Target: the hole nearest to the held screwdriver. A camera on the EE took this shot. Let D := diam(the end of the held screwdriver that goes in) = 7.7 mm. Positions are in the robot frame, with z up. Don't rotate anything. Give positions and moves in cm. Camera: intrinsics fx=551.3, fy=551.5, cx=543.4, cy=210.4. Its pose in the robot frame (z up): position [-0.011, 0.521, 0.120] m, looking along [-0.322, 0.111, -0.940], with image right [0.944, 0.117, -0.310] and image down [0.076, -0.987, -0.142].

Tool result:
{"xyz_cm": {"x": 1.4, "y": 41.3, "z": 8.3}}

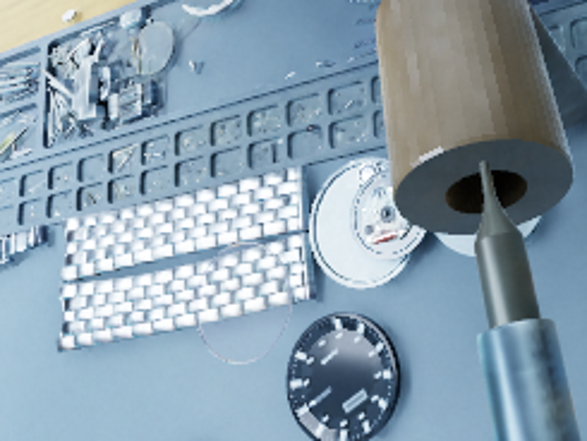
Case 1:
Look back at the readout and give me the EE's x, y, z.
{"x": 1.4, "y": 41.3, "z": 8.3}
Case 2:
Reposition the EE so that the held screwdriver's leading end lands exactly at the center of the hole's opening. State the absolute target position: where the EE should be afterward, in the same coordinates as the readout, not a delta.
{"x": 1.1, "y": 41.1, "z": 7.4}
